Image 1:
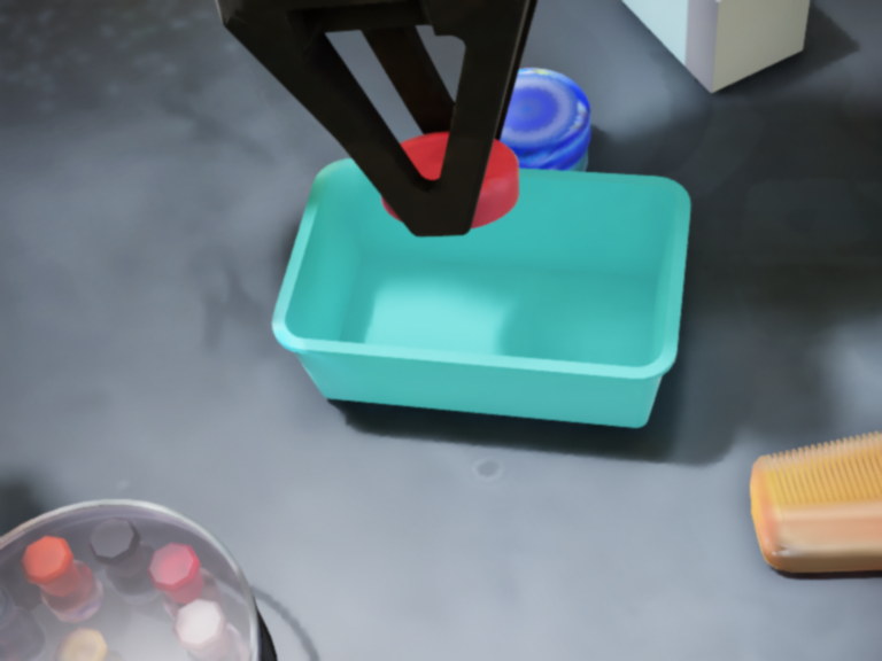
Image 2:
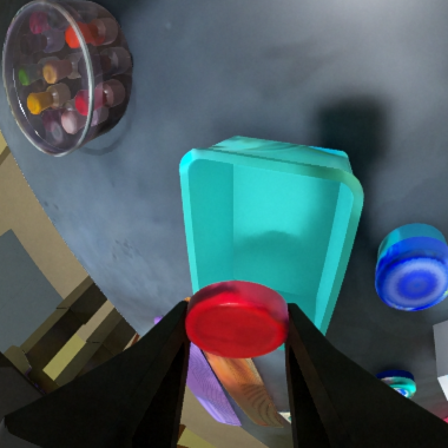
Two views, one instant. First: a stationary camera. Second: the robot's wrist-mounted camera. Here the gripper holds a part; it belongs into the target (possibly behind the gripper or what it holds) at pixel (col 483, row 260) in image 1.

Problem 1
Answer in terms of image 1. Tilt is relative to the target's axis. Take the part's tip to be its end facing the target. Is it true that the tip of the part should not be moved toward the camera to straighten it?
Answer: Yes
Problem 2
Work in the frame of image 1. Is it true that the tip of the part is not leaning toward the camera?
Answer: No
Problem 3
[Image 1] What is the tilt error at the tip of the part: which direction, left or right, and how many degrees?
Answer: Left, 6°
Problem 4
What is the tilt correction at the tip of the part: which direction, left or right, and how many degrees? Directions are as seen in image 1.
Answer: Right, 6°
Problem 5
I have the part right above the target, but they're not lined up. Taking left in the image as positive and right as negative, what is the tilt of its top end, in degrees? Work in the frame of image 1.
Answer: -6°
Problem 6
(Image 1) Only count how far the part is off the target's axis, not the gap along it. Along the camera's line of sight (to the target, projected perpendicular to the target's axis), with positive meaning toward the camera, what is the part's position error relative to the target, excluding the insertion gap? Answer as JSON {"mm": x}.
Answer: {"mm": -1.4}
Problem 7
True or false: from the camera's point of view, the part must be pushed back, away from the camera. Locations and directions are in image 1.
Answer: False
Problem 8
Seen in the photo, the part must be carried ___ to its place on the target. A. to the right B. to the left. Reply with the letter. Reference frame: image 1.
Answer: A
